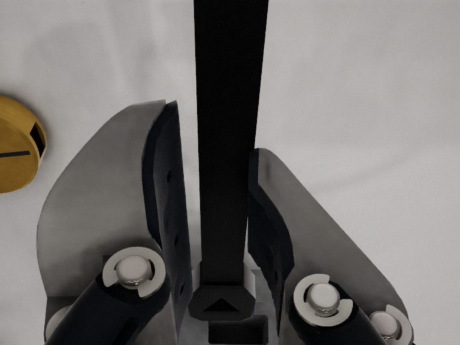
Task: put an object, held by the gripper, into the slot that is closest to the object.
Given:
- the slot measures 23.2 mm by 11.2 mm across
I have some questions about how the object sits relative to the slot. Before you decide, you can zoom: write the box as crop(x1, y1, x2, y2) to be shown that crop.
crop(100, 105, 340, 345)
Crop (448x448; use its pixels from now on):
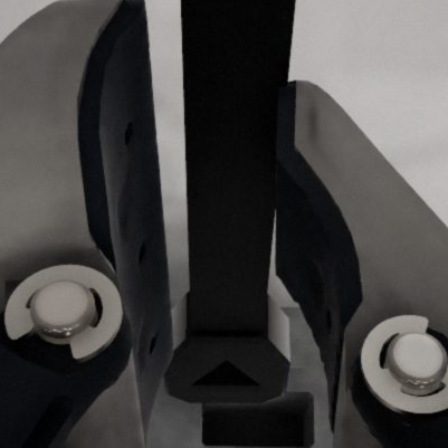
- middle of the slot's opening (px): [257, 418]
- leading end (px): [225, 379]
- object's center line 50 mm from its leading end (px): [229, 243]
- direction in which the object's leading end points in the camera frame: [-0.03, 0.60, 0.80]
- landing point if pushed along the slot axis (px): [223, 401]
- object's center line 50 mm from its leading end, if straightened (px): [231, 305]
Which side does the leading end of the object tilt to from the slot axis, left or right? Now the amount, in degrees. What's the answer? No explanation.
0 degrees
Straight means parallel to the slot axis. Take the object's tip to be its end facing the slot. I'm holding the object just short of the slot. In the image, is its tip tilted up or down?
Down
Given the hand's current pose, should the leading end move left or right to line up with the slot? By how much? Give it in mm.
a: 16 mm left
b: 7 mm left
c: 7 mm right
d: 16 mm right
c
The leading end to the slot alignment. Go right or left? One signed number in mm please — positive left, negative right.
-7
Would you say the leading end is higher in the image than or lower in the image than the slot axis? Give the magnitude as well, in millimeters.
higher, 3 mm
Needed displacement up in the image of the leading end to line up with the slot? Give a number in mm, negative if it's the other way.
-3
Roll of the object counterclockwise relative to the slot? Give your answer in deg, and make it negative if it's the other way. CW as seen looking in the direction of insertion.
+1
